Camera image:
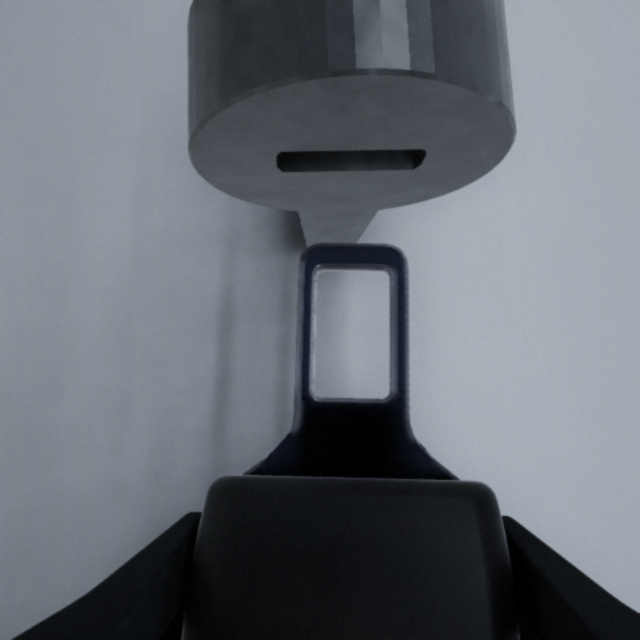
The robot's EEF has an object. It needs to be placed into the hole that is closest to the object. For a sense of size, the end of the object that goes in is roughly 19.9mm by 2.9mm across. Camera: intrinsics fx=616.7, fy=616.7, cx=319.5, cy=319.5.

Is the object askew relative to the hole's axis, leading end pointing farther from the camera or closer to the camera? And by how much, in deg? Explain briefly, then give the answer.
Leading end at (353, 244)
50 mm back along its center line: (349, 532)
If it were straight, that would be at (367, 530)
The difference has a component of 2.8 px closer to the camera
At about 1.08 px/mm, that's 2.8 / 1.08 = 2.6 mm
Its back end leans asin(2.6 / 50) = 3° that way, so its leading end points farther from the camera
So: 3° farther
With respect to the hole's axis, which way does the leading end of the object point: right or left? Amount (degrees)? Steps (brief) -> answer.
Leading end at (353, 244)
50 mm back along its center line: (349, 532)
If it were straight, that would be at (367, 530)
The difference has a component of 17.2 px left
At about 5.99 px/mm, that's 17.2 / 5.99 = 2.9 mm
Its back end leans asin(2.9 / 50) = 3° that way, so its leading end points right
So: 3° right
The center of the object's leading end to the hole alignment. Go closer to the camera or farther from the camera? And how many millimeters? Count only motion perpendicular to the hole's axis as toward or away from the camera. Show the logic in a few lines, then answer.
Leading end at (353, 244), hole at (350, 161)
Gap along the axis ≈ 12.6 mm
Pushed straight in, it lands at (350, 178)
Its miss has a component of 17.6 px farther from the camera
Scale that way ≈ 2.22 px/mm
Offset = 17.6 / 2.22 = 7.9 mm
So: 7.9 mm closer
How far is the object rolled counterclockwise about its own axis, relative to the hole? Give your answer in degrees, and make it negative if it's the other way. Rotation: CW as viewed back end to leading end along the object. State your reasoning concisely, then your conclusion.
Across its leading end, its midline runs from (304, 244) to (402, 244)
Matched to the hole, that would run from (304, 242) to (401, 246)
So it's rolled about 5° counterclockwise
So: 5
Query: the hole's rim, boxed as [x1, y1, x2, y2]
[276, 149, 426, 172]
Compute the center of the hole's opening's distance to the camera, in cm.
11.0 cm
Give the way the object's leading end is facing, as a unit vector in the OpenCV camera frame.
[0.02, -0.98, 0.21]
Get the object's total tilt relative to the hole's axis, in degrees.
4
